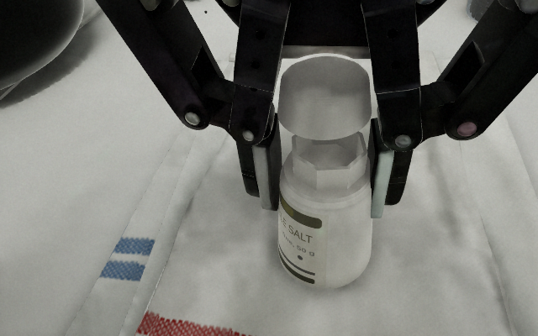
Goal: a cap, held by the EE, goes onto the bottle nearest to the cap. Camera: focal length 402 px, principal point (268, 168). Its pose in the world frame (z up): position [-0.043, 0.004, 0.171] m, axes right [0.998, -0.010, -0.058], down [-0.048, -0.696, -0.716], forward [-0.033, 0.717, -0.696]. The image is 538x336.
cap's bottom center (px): (323, 109)
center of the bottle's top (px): (328, 144)
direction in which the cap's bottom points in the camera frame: [0.07, 0.73, 0.68]
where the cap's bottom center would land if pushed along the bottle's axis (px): (322, 134)
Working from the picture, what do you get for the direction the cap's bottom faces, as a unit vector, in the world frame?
[0.01, -0.02, -1.00]
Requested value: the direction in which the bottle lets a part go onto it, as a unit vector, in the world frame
[0.00, 0.00, -1.00]
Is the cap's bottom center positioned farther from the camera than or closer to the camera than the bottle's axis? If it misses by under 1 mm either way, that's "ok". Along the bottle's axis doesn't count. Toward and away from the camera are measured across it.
farther
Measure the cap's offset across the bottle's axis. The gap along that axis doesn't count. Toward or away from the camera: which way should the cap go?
Toward the camera
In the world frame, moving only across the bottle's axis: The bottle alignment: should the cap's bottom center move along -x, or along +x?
+x
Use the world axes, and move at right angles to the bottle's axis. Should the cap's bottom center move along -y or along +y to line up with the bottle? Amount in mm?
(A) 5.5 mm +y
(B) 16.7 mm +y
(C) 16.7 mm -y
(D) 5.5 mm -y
D
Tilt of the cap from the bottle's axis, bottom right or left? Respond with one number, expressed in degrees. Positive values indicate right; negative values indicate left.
1
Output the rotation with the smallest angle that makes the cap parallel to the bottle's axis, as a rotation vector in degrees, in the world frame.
[1, 0, 0]
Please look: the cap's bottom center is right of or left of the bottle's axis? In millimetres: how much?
2.3 mm left
